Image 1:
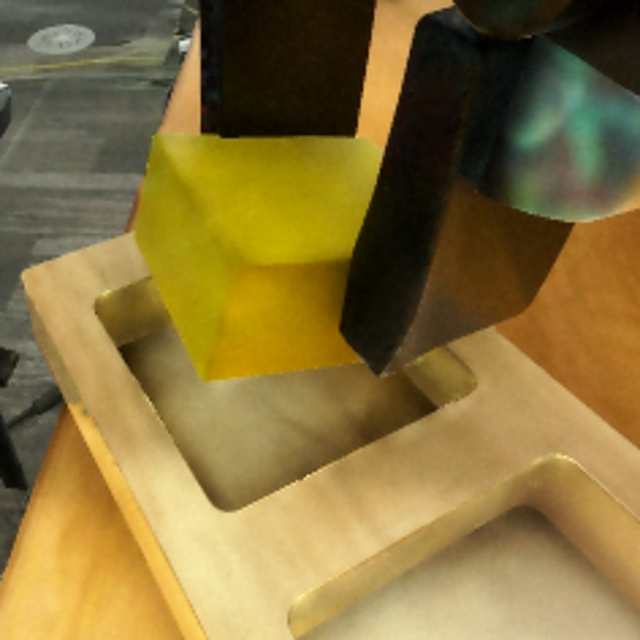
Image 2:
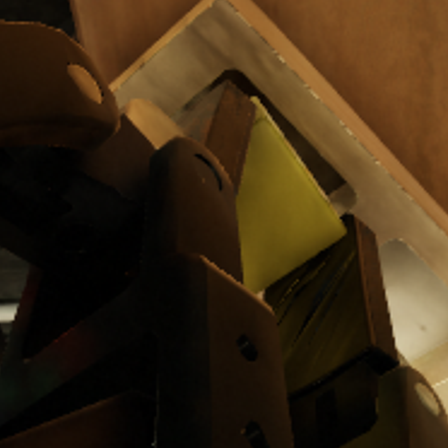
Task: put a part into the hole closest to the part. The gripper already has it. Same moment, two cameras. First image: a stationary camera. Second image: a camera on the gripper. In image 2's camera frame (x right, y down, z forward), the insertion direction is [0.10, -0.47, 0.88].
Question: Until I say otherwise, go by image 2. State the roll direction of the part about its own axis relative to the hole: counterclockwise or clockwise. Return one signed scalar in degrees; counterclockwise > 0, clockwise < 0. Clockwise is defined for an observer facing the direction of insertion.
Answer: -8.2

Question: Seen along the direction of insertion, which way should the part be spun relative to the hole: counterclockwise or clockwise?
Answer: It should be spun counterclockwise.

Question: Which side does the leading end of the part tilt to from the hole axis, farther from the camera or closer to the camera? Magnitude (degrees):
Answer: Farther, 11.8°

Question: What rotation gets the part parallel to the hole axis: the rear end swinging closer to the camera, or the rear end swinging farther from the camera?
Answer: Farther

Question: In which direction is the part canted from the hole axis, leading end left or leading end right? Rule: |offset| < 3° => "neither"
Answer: Left

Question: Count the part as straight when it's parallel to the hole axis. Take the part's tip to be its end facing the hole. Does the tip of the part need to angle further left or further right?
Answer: Further right

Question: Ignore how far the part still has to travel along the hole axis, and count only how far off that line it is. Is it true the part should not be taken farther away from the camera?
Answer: No

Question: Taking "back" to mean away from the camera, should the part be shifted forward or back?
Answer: back

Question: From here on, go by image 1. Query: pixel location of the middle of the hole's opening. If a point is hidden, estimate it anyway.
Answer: (272, 340)

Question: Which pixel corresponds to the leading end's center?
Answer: (278, 294)

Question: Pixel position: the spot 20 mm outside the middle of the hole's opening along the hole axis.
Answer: (278, 223)

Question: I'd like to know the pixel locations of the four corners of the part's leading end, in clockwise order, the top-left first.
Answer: (130, 238), (332, 230), (438, 355), (201, 385)

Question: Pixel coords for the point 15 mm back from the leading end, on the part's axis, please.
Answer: (311, 194)

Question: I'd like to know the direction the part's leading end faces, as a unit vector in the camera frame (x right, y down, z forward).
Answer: [-0.19, 0.78, 0.60]

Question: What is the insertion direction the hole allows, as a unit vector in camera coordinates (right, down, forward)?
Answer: [0.05, 0.72, 0.69]

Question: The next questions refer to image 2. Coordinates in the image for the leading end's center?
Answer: (227, 196)

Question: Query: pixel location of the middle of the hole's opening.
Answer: (231, 187)

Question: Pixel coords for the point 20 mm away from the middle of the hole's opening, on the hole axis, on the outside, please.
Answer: (218, 240)

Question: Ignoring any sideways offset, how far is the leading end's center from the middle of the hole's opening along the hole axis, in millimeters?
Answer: 6.9 mm

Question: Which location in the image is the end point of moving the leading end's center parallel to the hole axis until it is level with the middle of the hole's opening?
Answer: (232, 179)

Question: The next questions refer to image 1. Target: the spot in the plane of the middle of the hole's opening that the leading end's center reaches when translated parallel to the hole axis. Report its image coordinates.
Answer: (276, 330)

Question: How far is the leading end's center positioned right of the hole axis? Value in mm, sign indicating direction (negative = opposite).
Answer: 0.4

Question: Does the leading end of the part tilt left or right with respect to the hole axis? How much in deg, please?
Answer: Left, 12.6°

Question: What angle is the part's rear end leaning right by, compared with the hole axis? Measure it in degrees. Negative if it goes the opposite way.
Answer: 12.6
